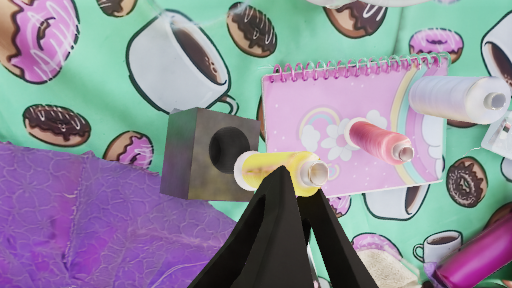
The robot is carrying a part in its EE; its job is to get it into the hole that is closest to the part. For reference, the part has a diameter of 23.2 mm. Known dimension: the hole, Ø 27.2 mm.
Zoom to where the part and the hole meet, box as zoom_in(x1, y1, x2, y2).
zoom_in(120, 10, 380, 270)
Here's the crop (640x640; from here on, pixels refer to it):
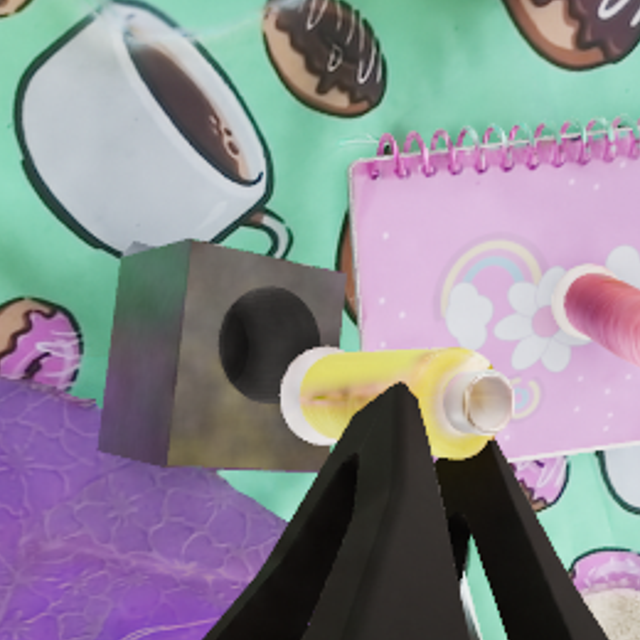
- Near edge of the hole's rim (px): (218, 343)
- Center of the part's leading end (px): (324, 395)
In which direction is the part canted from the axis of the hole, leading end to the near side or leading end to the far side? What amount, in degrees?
10° to the far side
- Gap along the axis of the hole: 3 mm
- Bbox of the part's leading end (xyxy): [279, 347, 368, 444]
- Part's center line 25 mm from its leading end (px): (376, 398)
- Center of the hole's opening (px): (271, 345)
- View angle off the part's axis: 25°
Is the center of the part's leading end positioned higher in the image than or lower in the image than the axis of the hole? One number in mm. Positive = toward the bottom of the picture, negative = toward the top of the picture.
12
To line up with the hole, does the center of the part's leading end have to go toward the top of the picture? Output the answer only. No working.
Yes
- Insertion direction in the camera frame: [-0.59, 0.03, 0.81]
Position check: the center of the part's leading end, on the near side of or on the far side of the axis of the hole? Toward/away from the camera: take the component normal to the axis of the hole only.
Far side
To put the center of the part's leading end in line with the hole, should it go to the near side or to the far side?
Near side
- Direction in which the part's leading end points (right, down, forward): [-0.44, 0.05, 0.90]
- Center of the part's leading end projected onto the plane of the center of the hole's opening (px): (316, 395)
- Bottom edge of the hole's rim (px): (270, 404)
